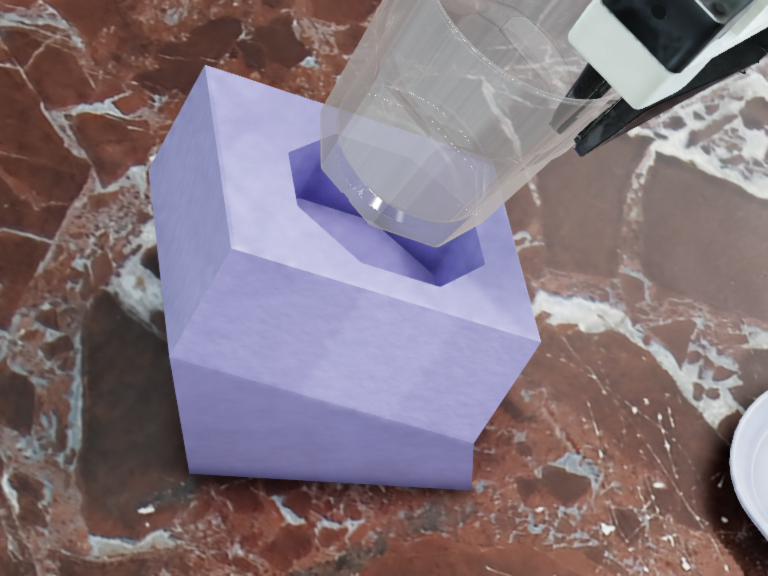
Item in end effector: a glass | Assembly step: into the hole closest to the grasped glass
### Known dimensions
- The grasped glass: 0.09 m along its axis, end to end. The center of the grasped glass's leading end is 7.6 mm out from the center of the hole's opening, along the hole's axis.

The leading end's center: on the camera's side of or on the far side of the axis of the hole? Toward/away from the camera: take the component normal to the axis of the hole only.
far side
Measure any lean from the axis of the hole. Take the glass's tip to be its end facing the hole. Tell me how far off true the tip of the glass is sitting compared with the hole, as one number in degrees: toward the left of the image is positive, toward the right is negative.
5.8°
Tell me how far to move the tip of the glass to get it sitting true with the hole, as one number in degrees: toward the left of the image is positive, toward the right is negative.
-5.8°
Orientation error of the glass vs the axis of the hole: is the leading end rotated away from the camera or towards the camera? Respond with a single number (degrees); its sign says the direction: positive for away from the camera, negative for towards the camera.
+10.6
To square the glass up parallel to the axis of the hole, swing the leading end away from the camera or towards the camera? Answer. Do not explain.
towards
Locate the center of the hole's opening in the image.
(386, 208)
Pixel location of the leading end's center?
(399, 169)
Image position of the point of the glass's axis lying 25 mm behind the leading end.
(435, 124)
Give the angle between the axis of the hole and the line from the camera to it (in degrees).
59.5
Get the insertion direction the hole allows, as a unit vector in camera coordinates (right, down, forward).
[-0.45, 0.72, 0.53]
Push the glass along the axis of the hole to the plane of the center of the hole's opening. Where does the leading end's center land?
(389, 186)
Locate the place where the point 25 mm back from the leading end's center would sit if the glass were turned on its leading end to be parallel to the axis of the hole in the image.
(433, 113)
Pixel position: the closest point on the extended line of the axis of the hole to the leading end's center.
(397, 191)
